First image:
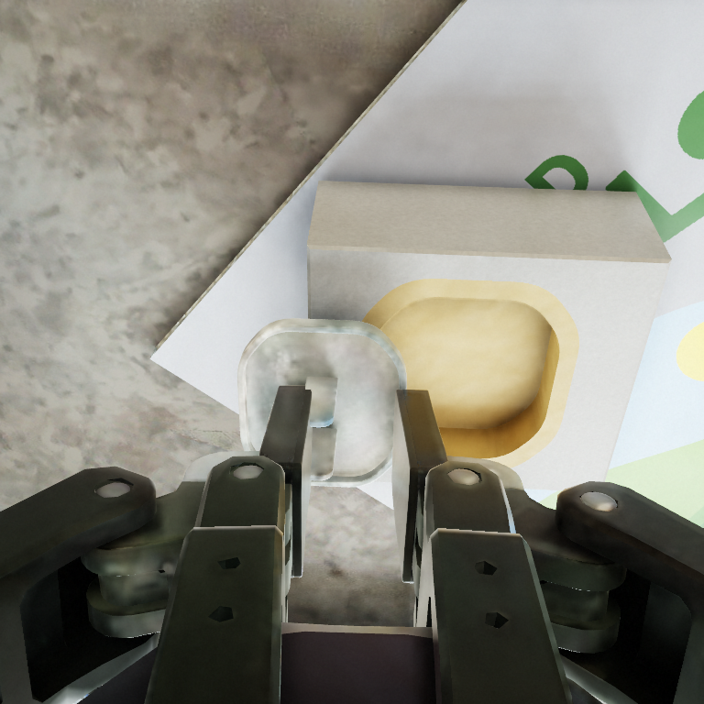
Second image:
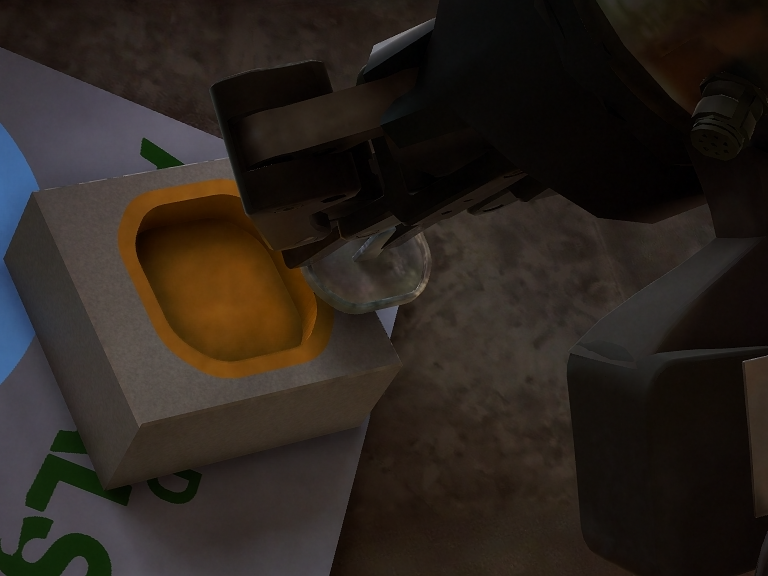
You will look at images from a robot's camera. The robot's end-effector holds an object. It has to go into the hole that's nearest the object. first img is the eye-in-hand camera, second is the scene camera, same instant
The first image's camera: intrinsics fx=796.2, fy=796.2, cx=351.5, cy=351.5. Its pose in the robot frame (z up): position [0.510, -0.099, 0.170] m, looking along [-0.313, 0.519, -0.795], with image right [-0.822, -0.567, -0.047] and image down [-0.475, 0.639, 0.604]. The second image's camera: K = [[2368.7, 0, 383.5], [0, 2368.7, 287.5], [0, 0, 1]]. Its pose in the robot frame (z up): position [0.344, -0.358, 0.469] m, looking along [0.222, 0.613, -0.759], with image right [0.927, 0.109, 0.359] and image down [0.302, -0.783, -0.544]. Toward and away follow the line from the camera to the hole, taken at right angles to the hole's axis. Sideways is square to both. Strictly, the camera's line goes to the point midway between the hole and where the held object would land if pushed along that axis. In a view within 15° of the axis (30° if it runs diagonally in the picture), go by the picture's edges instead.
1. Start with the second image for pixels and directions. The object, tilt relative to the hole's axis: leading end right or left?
Left

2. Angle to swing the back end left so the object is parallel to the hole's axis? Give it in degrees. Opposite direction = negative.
5

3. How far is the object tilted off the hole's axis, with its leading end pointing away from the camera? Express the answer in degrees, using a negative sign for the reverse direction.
5

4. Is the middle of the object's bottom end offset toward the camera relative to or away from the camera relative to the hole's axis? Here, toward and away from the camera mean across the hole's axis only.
Away

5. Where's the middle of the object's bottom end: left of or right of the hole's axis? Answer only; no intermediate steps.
Right
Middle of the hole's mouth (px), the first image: (461, 383)
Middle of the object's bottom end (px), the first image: (322, 402)
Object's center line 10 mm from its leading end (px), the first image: (319, 430)
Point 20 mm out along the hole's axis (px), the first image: (467, 448)
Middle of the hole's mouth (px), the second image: (226, 275)
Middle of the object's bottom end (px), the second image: (352, 236)
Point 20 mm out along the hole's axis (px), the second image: (253, 228)
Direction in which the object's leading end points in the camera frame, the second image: [-0.40, 0.43, 0.81]
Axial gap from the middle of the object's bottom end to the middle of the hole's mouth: 10.6 mm
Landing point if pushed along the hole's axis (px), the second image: (336, 261)
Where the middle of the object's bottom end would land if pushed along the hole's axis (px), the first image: (326, 370)

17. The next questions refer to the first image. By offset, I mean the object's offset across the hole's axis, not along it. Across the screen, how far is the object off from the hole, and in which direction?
29.5 mm to the left

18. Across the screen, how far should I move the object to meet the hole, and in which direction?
29.5 mm to the right
